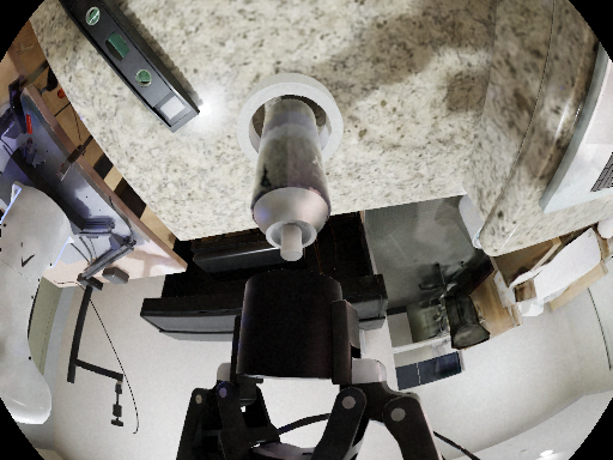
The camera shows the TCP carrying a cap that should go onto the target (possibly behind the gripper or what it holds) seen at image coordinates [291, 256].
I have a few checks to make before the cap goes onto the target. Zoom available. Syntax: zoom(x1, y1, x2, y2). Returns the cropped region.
zoom(210, 190, 360, 340)
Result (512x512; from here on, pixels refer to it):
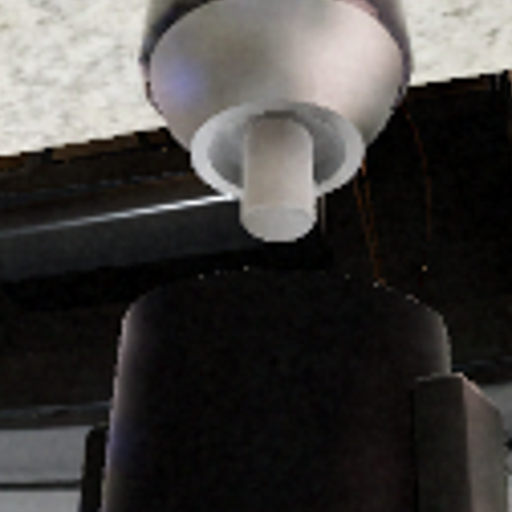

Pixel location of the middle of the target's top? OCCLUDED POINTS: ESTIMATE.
(279, 225)

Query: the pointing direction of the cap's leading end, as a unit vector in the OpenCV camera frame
[0.01, -0.80, 0.60]

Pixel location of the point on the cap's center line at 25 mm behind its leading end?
(279, 498)

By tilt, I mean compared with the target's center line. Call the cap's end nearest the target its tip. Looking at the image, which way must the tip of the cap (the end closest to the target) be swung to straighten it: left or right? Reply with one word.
left

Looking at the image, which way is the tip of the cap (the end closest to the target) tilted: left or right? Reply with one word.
right

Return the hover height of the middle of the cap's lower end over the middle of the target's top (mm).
17.7 mm

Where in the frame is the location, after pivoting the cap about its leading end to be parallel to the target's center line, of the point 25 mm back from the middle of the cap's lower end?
(290, 497)

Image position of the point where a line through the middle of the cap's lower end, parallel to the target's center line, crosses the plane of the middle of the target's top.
(281, 245)

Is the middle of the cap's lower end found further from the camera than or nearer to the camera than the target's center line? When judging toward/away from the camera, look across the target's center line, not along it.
further

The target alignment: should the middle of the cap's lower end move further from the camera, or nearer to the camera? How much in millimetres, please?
nearer, 6.5 mm

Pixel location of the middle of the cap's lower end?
(284, 342)
